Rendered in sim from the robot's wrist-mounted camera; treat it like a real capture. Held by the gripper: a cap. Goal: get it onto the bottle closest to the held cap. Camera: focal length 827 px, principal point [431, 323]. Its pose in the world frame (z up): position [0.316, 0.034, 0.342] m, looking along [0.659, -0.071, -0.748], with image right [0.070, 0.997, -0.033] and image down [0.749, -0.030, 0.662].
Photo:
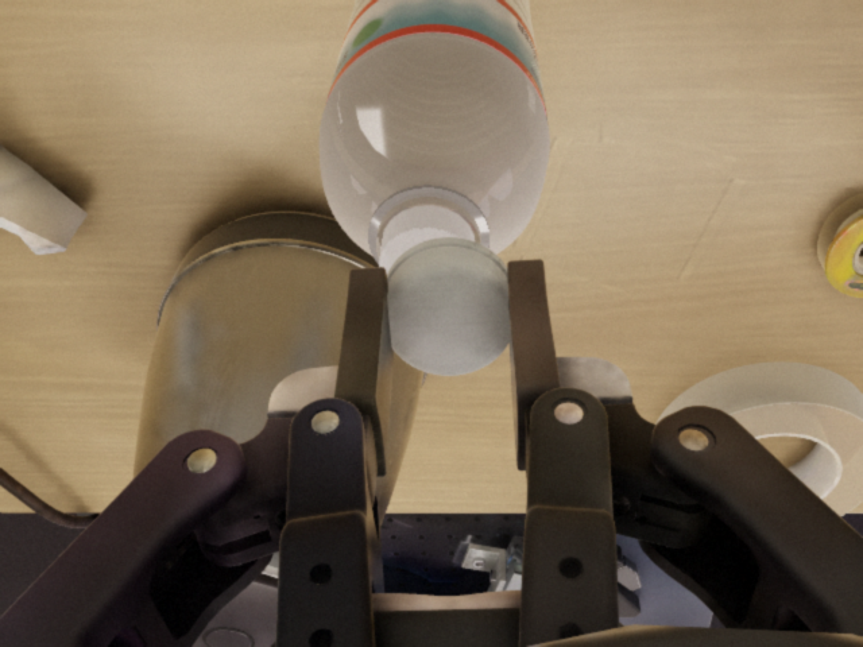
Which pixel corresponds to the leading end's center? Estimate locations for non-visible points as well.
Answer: [448, 295]
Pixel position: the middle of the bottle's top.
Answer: [427, 267]
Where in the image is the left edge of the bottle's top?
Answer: [378, 265]
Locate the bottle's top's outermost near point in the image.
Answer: [428, 227]
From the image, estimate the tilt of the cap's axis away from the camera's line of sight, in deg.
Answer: 30
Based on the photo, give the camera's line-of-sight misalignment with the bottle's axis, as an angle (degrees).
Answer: 38
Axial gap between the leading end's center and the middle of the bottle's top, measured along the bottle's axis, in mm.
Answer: 13.7 mm
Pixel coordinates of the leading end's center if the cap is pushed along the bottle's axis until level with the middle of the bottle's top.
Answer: [449, 257]
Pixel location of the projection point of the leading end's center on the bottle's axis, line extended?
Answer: [424, 306]
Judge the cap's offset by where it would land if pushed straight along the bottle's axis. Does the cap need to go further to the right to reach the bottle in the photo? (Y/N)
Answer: N
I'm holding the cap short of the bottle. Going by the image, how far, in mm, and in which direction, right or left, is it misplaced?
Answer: 5.0 mm, right
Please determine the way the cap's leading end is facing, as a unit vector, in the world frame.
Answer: [0.16, -0.02, -0.99]
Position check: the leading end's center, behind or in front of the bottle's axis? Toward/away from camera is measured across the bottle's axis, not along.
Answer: in front
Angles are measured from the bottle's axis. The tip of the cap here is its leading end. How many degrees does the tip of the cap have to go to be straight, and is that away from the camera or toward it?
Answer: 9°, toward the camera
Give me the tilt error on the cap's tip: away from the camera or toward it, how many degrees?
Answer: Away from the camera, 9°
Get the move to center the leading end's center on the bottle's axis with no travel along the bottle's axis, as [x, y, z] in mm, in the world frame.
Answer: [2.8, -5.3, 0.0]
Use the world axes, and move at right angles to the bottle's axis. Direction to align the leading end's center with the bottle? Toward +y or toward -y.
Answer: -y
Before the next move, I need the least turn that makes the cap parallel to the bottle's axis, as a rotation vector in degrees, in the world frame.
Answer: [1, 9, 0]
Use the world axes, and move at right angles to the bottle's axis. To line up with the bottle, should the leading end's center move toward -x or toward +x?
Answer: +x
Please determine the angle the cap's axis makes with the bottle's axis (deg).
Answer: 9
